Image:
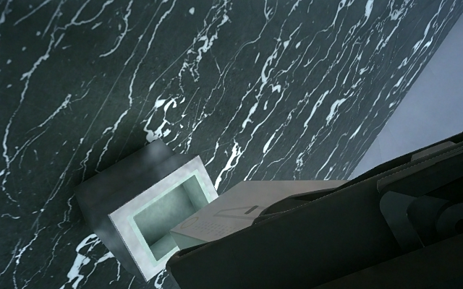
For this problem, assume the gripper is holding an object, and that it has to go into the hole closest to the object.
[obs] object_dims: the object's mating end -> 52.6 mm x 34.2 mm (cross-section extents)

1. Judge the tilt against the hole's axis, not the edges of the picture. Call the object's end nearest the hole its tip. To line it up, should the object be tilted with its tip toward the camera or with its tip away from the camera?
Tilt it 10° with its tip toward the camera.
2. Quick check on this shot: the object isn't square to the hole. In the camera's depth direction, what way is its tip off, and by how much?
Away from the camera, 10°
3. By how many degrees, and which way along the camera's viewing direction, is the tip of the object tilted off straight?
10° away from the camera
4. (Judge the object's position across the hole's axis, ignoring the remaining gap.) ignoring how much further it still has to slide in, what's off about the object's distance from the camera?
it's too close
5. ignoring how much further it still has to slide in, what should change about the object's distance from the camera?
make it farther
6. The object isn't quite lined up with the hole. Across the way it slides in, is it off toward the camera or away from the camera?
toward
